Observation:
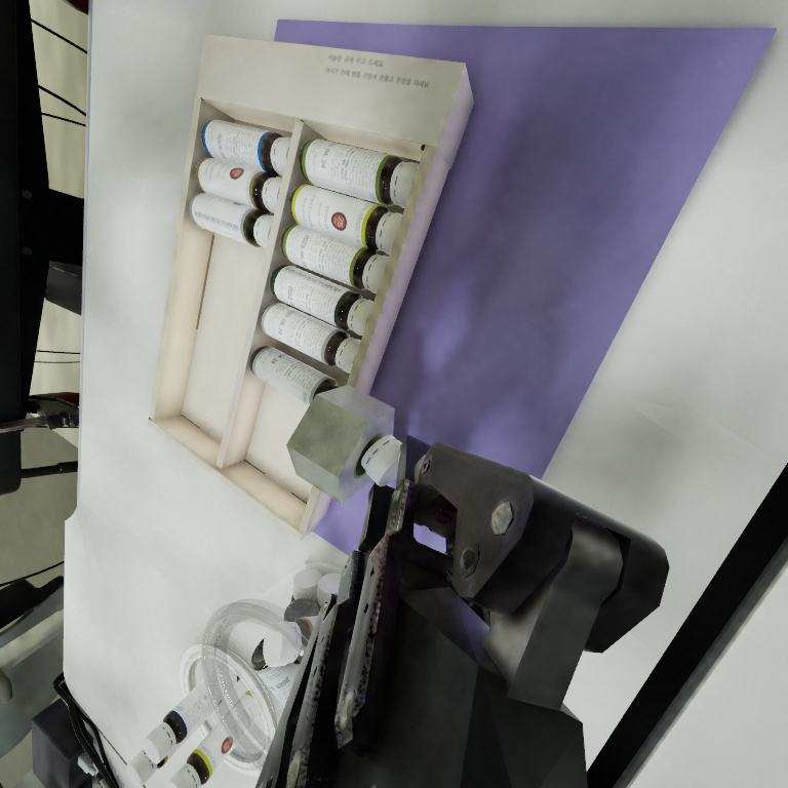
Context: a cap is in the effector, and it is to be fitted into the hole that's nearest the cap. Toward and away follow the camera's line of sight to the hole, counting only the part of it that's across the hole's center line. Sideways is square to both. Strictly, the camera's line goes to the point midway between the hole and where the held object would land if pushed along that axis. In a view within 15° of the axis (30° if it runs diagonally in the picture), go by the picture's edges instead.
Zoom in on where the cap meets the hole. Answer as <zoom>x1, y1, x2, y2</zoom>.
<zoom>330, 390, 450, 510</zoom>
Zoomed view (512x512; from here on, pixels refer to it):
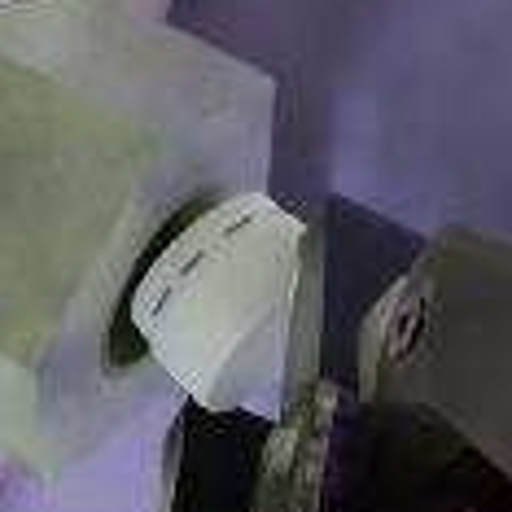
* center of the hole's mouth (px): (165, 280)
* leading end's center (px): (201, 260)
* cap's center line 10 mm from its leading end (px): (259, 322)
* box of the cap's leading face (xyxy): [130, 191, 269, 327]
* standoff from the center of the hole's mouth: 3.8 mm
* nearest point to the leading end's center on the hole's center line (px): (192, 296)
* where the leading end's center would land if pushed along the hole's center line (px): (174, 244)

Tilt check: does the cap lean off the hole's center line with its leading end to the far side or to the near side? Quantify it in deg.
4° to the far side

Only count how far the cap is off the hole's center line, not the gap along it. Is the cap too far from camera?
No

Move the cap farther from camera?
Yes

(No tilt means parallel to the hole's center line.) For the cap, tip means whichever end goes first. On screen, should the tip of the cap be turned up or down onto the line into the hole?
down

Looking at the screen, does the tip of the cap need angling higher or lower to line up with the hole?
Lower
